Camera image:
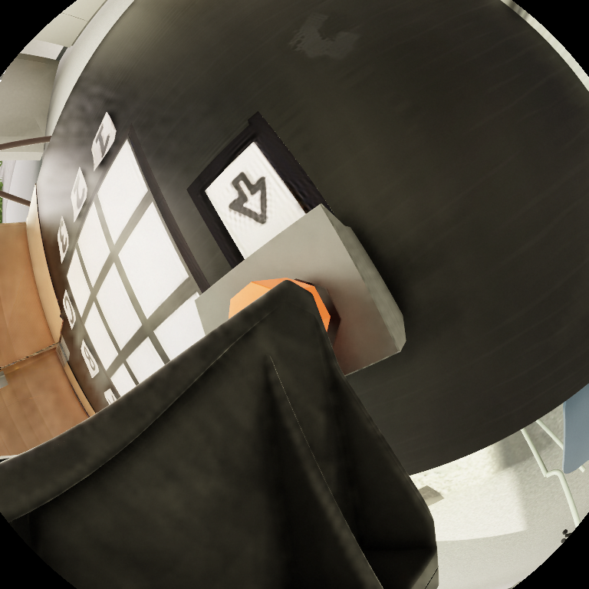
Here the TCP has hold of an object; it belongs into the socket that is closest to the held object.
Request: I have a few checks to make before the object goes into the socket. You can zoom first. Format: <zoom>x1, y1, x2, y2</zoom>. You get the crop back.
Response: <zoom>240, 220, 410, 390</zoom>
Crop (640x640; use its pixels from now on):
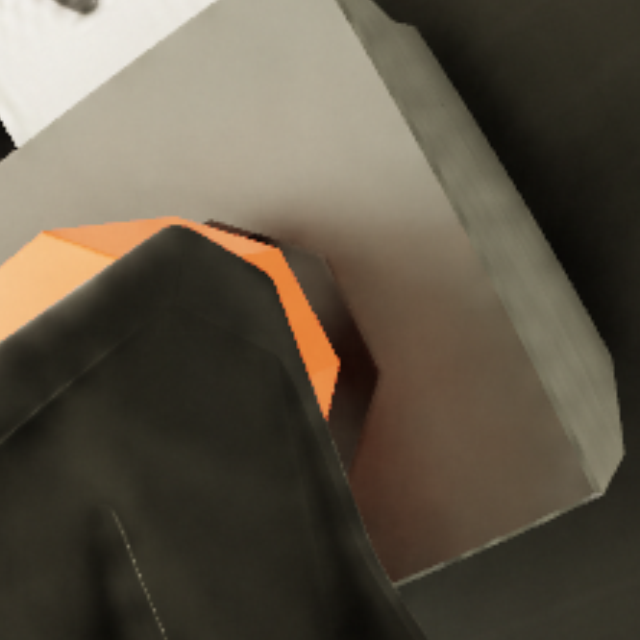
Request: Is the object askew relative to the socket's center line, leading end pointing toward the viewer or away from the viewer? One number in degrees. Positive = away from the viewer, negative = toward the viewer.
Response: -6
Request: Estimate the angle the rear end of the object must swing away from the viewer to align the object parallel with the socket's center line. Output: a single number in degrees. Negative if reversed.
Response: -6
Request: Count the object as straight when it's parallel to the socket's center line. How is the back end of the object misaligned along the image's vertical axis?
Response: Tilted down
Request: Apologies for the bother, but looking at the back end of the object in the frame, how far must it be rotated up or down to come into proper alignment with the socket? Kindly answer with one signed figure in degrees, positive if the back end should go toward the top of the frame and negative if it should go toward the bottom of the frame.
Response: +9°
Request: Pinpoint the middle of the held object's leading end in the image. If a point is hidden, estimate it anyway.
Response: (200, 371)
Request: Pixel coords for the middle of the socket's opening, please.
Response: (221, 384)
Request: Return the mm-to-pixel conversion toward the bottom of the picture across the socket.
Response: 9.5
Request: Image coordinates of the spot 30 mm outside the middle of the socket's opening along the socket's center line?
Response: (40, 398)
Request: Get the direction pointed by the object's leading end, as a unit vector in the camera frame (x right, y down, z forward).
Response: [0.55, -0.12, 0.83]
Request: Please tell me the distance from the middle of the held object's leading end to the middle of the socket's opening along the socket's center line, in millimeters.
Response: 3.7
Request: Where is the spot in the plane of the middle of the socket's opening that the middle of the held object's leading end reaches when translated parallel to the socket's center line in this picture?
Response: (217, 370)
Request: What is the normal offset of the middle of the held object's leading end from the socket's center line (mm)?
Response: 1.5
